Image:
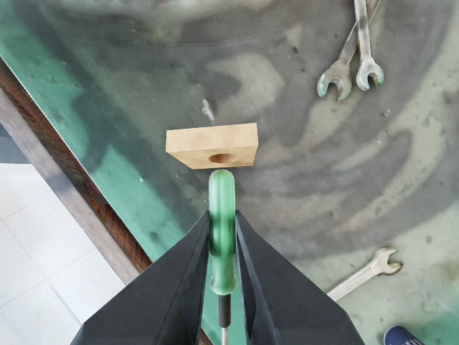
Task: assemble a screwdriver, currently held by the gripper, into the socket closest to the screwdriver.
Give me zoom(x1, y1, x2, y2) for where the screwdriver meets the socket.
zoom(140, 90, 300, 250)
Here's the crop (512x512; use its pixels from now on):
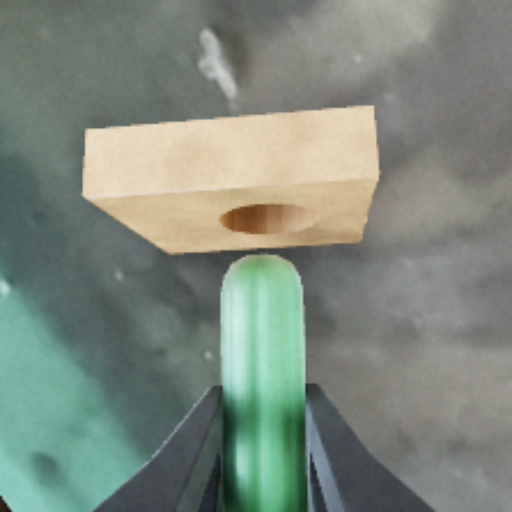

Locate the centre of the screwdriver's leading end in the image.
[261, 255]

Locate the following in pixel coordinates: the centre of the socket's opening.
[269, 220]

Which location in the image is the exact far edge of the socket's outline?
[269, 234]

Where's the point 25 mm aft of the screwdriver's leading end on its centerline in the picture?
[263, 360]

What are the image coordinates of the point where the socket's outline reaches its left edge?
[218, 222]

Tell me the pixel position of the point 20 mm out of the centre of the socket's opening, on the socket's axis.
[271, 303]

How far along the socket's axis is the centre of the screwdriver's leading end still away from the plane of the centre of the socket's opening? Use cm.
0.8 cm

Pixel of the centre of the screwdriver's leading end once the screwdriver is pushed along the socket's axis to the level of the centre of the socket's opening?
[260, 224]

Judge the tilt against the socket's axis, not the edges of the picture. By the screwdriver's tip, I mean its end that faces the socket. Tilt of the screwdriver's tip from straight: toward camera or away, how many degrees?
Toward, 6°

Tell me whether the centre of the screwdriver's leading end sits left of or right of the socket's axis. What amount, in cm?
Left, 0.2 cm

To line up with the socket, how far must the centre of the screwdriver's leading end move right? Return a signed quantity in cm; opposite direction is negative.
0.2

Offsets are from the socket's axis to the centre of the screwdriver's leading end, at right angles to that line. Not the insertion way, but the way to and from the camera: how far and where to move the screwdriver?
3 mm closer to the camera

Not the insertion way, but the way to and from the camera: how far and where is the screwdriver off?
3 mm too far from the camera

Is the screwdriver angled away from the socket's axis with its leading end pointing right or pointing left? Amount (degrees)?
Right, 1 degree
